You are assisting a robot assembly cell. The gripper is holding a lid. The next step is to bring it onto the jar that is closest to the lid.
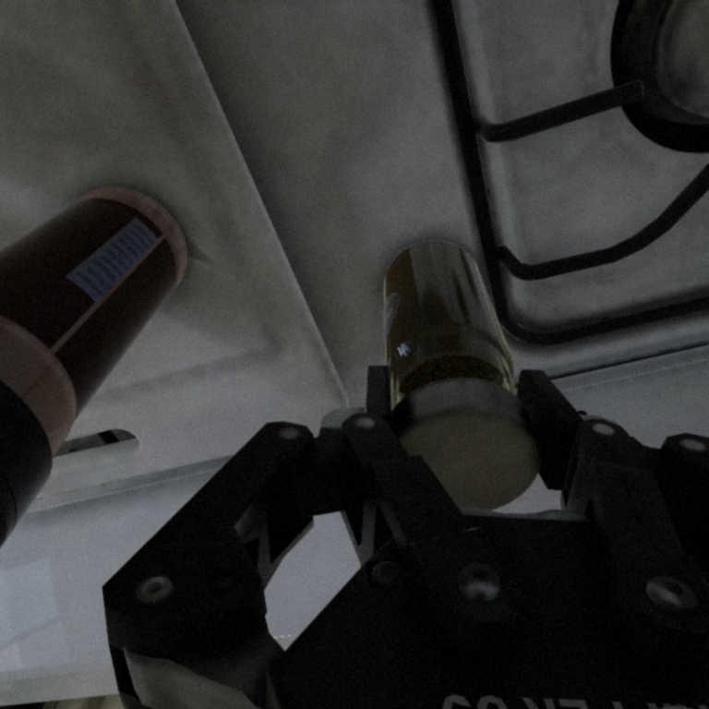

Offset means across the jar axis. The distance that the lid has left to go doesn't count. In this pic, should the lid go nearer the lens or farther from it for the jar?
Nearer
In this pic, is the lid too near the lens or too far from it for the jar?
Too far
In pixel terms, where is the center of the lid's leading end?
(457, 434)
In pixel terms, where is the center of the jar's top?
(452, 401)
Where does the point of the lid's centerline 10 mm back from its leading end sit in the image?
(460, 457)
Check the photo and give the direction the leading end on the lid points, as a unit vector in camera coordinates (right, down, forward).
[0.06, -0.56, 0.83]
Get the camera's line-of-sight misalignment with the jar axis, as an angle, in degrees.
40.5°
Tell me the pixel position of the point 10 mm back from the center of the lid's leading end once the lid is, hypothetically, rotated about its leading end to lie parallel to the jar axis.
(461, 458)
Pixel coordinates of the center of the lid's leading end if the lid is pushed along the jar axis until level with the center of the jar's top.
(453, 411)
